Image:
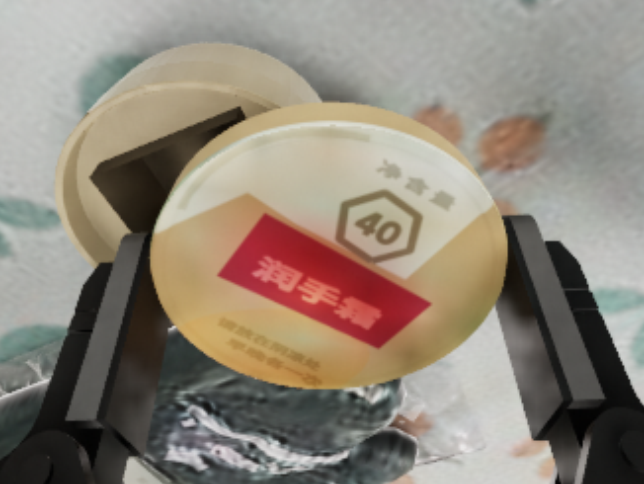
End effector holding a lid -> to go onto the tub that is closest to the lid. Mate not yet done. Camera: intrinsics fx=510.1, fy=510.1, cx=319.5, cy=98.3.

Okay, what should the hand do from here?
Move the lid 29.8 mm left. Then guide it straight on.
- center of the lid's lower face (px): [328, 245]
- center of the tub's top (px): [202, 212]
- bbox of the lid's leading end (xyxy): [163, 102, 492, 352]
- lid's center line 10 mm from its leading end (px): [329, 279]
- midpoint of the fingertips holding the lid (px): [327, 237]
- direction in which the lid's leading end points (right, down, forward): [0.00, -0.46, 0.89]
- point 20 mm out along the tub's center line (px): [182, 276]
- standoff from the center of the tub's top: 6.9 mm
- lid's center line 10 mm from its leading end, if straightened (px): [329, 278]
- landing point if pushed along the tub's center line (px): [327, 225]
